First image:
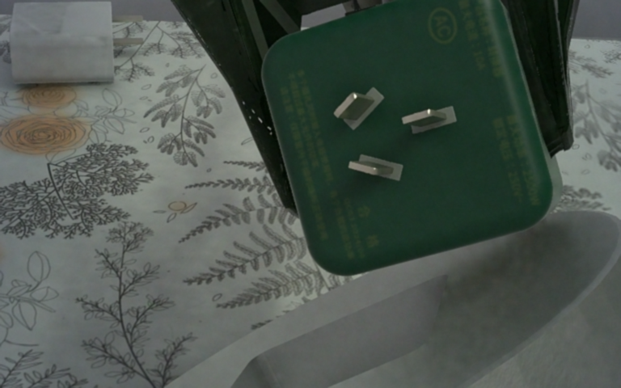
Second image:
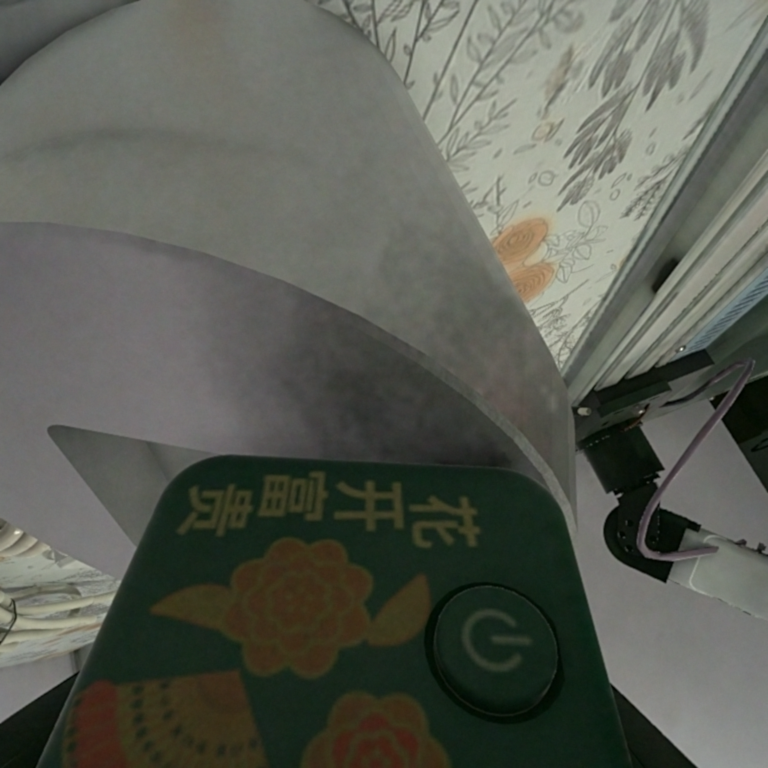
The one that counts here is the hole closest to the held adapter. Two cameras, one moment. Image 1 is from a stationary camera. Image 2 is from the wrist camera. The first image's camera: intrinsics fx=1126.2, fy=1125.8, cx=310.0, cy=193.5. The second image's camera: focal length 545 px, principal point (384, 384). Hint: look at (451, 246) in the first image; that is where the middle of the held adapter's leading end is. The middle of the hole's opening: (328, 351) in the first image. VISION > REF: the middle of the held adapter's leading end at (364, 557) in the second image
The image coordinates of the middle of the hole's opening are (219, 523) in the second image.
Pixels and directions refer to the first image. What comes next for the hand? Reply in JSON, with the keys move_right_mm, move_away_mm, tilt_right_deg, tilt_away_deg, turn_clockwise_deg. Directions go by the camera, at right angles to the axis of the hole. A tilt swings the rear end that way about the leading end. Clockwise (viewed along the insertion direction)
{"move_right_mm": -38.2, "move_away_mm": -7.6, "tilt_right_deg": -11, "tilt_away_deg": -8, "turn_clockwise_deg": 0}
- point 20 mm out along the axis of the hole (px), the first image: (291, 278)
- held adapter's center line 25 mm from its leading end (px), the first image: (424, 148)
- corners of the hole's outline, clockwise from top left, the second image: (36, 420), (342, 476), (353, 598), (140, 552)
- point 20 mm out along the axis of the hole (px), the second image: (180, 613)
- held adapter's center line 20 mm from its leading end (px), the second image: (355, 672)
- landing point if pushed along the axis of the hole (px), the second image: (374, 517)
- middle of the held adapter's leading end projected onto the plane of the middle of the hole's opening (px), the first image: (466, 275)
